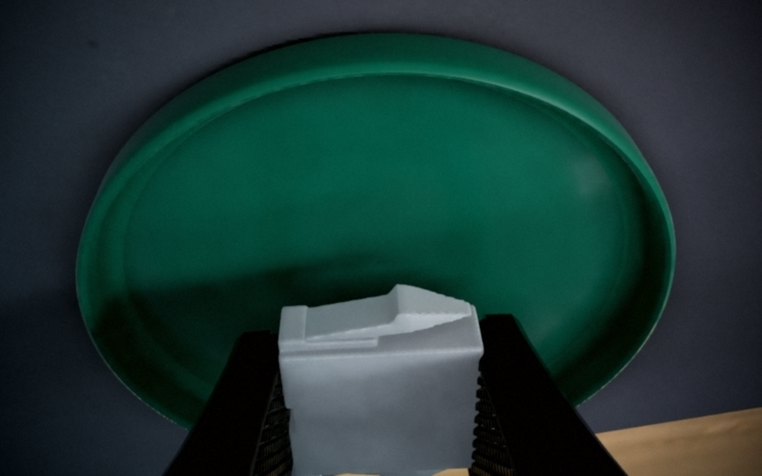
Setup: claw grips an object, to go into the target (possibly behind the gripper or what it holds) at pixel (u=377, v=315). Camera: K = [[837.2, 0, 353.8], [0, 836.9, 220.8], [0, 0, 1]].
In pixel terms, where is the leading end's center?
[382, 369]
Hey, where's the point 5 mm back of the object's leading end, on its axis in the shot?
[383, 393]
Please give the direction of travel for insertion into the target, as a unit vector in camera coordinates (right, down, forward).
[-0.04, -0.69, 0.73]
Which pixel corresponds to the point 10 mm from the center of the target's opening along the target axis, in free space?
[381, 369]
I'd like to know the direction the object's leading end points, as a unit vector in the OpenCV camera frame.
[-0.01, -0.53, 0.85]
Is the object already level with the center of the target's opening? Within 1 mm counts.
No
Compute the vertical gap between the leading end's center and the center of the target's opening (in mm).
9 mm
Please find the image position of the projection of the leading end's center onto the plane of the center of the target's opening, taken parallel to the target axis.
[378, 320]
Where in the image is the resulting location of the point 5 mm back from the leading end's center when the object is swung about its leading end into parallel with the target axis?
[384, 398]
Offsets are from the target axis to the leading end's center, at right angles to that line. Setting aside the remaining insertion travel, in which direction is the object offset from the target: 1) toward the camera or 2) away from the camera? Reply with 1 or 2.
2
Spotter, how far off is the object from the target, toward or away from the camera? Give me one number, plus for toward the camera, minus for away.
-1 mm
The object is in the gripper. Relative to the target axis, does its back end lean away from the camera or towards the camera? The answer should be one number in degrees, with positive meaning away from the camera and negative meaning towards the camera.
-12
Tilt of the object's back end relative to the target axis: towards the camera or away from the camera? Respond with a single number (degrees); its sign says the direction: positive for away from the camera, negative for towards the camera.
-12
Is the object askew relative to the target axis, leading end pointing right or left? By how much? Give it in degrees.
Right, 1°
